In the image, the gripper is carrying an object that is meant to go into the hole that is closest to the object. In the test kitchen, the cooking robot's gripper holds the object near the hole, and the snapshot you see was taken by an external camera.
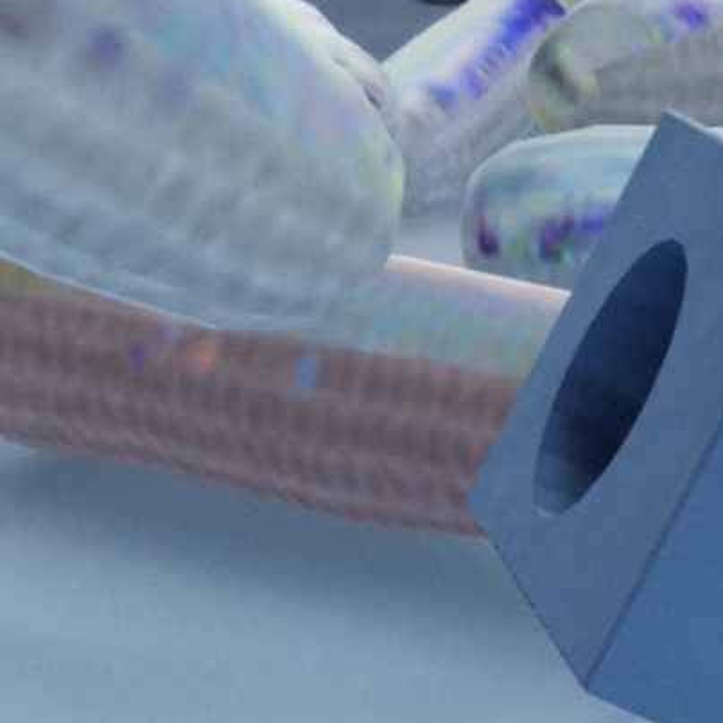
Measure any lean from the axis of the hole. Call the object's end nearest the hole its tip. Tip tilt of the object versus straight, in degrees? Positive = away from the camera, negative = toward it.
+9°

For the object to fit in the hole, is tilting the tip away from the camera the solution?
No

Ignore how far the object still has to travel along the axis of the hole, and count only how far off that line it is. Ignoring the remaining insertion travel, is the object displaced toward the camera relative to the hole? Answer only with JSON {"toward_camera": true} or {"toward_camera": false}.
{"toward_camera": false}

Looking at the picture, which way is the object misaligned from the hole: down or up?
Up

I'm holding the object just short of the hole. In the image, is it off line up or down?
up

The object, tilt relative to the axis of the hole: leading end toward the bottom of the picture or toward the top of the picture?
down

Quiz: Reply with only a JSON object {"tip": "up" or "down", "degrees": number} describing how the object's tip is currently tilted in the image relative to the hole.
{"tip": "down", "degrees": 4}
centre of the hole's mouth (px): (608, 377)
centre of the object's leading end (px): (373, 255)
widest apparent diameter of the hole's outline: 308 px
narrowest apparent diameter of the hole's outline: 85 px
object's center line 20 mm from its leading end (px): (236, 176)
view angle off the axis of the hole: 74 degrees
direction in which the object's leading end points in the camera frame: [0.77, 0.44, 0.45]
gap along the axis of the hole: 33.6 mm
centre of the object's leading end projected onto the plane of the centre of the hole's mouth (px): (607, 368)
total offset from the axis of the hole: 2.2 mm
